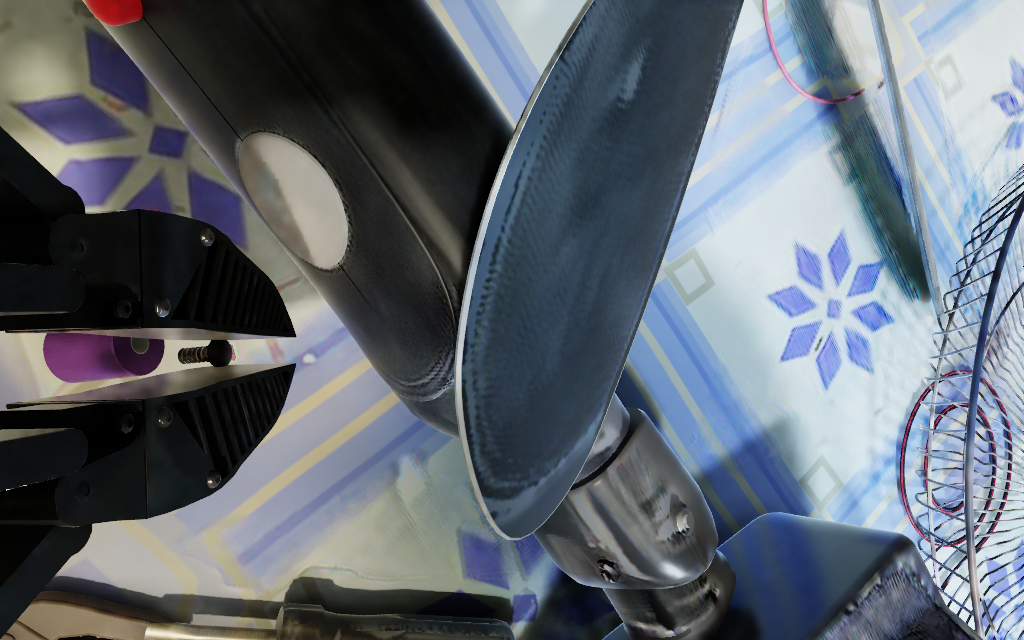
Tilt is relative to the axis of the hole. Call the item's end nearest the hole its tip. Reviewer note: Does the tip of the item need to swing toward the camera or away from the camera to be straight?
The tip needs to swing 3° toward the camera.
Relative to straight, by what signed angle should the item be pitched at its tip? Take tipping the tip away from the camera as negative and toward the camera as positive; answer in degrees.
+3°
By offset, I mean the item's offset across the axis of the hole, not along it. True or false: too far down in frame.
True
